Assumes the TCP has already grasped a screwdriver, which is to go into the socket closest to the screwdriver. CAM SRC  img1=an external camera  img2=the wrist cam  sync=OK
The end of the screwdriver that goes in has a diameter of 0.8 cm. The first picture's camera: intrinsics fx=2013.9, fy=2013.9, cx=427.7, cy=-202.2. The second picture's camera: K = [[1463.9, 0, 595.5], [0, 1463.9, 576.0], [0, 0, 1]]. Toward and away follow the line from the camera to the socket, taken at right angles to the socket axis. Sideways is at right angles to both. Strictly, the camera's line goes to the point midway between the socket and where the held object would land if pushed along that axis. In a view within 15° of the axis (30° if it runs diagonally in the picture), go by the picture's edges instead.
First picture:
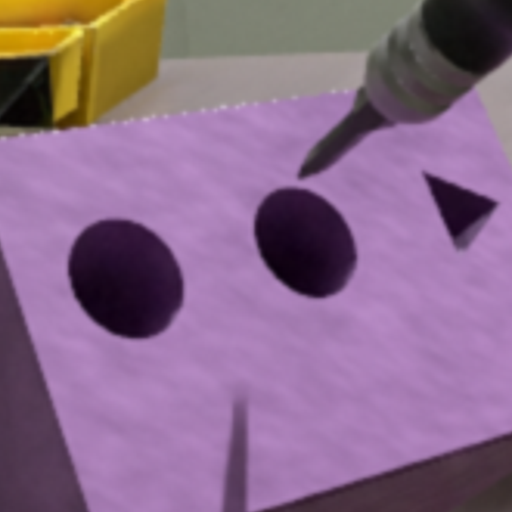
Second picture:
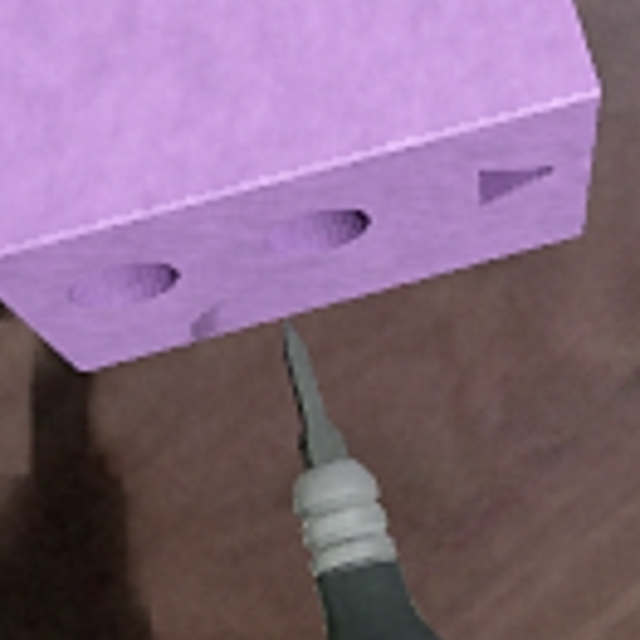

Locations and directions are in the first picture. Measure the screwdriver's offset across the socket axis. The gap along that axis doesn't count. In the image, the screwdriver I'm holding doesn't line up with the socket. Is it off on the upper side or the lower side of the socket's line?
upper
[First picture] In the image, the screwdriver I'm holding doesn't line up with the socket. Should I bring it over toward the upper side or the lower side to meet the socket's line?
lower
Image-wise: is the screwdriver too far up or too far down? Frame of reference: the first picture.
Too far up
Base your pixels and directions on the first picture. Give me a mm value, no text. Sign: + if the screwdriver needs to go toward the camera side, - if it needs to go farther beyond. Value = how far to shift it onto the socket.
-3.5
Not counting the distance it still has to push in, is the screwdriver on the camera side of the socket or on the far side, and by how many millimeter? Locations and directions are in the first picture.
On the camera side, 3.5 mm.
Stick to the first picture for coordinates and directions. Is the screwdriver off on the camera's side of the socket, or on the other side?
the camera's side
